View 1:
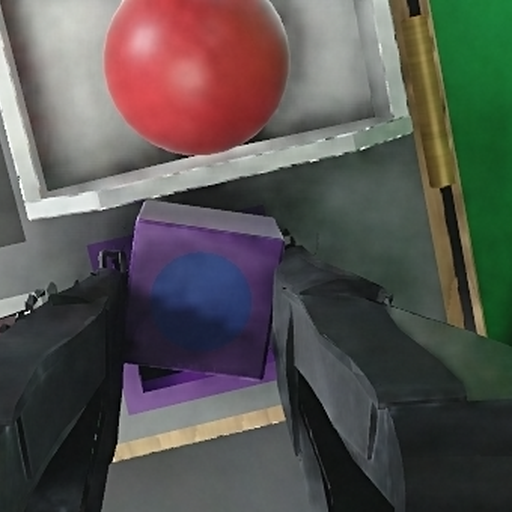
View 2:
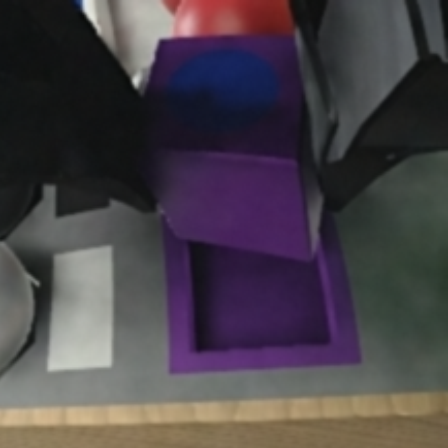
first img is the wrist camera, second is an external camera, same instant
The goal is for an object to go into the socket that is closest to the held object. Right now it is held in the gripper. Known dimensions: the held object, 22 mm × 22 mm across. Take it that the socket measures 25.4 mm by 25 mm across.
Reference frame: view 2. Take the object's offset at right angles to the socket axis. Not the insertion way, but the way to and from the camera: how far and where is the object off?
8.7 mm too far from the camera
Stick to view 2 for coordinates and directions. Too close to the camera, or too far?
Too far.
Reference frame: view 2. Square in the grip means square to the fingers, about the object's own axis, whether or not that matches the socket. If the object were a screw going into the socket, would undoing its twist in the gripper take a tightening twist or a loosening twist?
It would take a loosening twist of 9.7 degrees.
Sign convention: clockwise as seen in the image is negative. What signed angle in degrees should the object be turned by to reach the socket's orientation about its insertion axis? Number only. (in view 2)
19.6
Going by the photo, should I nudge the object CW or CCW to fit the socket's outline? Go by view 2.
Nudge it 19.6° CCW.
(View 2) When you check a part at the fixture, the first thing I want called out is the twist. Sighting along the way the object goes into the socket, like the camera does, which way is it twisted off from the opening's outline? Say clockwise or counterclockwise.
clockwise
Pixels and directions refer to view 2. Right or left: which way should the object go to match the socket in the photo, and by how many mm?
Left, 1.8 mm
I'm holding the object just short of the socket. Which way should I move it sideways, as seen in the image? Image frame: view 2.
Left.
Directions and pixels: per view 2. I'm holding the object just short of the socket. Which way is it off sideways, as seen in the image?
Right.
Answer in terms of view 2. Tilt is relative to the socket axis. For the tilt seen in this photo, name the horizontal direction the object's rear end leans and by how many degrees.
Left, 4.8°
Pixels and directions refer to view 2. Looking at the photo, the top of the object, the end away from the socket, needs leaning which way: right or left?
right
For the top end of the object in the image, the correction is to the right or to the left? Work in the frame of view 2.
right
